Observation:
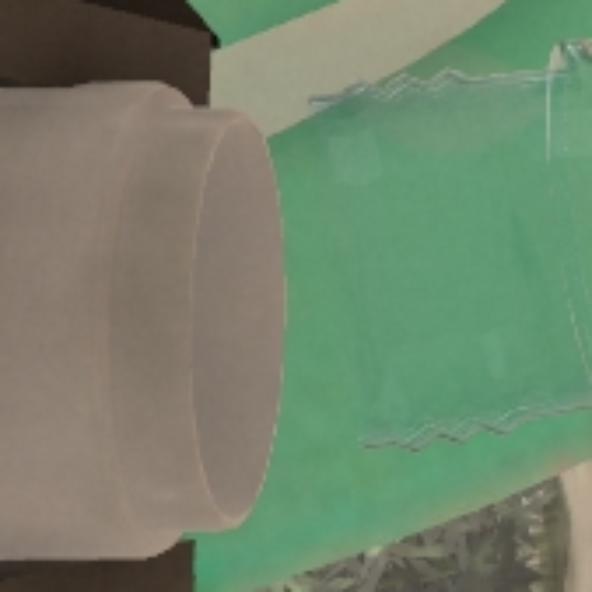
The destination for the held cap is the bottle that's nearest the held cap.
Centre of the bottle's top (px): (366, 268)
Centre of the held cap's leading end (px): (241, 317)
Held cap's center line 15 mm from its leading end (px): (7, 319)
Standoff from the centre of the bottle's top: 8.6 mm
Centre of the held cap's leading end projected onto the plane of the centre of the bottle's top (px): (371, 297)
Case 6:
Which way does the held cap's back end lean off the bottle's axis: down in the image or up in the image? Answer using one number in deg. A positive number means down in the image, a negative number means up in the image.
-9
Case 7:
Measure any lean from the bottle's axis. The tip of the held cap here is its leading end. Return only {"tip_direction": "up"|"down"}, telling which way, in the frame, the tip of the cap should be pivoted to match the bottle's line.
{"tip_direction": "up"}
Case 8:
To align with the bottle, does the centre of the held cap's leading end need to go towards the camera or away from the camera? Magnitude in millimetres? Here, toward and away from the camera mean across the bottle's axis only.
Can't tell exactly from this view: probably between 7.0 mm towards and 8.0 mm away. I'd look again from closer, or from another side.
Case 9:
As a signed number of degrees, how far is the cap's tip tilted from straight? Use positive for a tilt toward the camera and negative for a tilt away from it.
+13°
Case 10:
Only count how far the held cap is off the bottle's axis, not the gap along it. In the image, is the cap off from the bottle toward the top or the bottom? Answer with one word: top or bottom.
bottom
